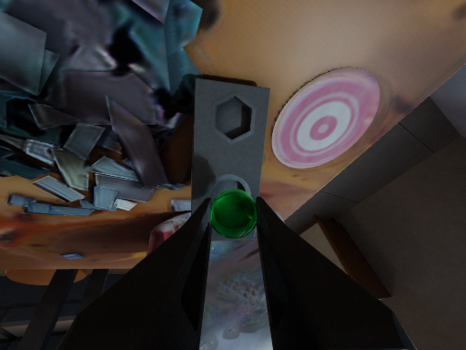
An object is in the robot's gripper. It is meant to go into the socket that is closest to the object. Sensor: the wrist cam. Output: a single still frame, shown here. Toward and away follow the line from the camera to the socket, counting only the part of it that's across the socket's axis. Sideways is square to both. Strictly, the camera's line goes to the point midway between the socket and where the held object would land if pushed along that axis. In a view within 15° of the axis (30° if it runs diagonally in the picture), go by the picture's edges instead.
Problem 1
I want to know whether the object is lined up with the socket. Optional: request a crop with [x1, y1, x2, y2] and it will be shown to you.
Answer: [190, 150, 290, 250]
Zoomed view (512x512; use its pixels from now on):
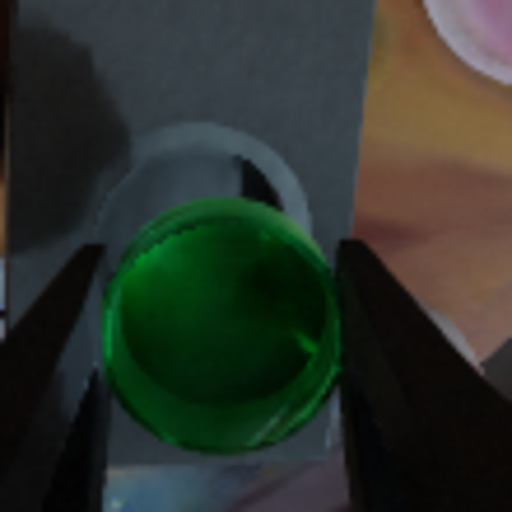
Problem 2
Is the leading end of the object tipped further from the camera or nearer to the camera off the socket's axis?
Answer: Further
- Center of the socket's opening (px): (192, 244)
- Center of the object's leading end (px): (222, 305)
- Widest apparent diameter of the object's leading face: 225 px
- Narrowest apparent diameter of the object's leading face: 216 px
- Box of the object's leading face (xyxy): [109, 194, 334, 411]
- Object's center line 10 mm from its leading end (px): (223, 335)
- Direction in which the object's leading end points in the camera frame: [0.00, -0.16, 0.99]
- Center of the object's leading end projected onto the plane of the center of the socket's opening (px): (194, 245)
